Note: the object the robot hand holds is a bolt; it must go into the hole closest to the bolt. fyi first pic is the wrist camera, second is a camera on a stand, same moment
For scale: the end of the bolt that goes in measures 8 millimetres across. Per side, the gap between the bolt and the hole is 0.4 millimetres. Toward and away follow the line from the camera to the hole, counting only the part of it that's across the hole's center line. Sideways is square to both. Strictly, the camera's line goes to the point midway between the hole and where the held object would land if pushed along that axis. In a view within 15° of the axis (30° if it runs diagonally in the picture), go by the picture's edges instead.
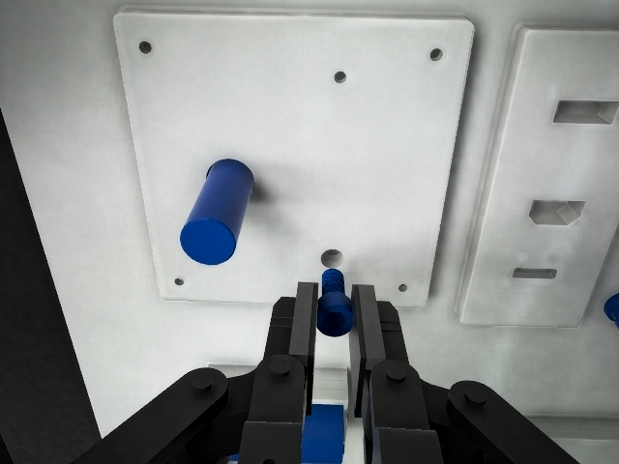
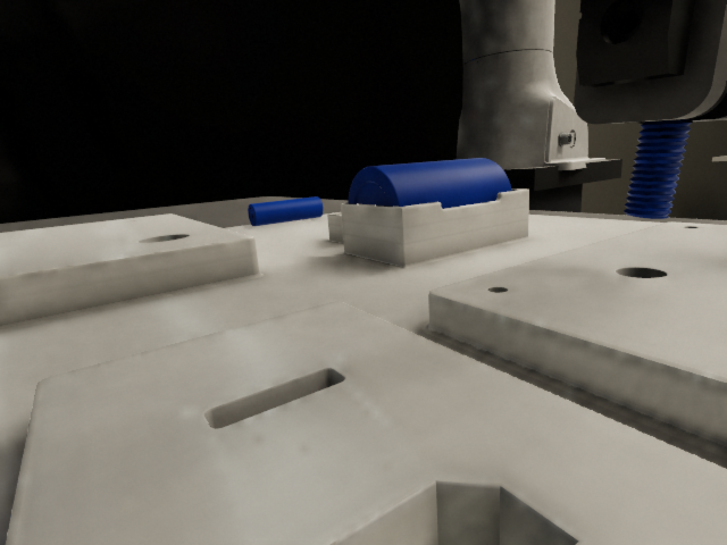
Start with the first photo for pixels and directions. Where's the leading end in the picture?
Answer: (332, 277)
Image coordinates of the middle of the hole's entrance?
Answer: (332, 259)
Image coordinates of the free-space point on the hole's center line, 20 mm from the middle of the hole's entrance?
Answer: (333, 290)
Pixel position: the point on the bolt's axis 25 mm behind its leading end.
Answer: (334, 315)
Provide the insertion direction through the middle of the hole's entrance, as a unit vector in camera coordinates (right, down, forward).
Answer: [0.03, -0.51, 0.86]
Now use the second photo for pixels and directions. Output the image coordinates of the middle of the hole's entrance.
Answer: (640, 272)
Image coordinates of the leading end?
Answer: (646, 214)
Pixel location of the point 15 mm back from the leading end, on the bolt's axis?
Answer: (662, 137)
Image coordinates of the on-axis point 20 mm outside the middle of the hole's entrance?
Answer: (649, 174)
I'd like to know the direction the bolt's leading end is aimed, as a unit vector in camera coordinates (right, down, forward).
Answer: [0.01, 0.94, 0.34]
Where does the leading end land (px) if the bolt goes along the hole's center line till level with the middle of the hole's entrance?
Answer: (640, 272)
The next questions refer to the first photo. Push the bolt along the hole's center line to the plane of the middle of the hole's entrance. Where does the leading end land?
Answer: (332, 259)
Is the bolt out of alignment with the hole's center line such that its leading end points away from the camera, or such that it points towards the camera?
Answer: away
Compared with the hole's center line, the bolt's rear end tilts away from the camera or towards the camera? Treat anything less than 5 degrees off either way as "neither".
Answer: towards
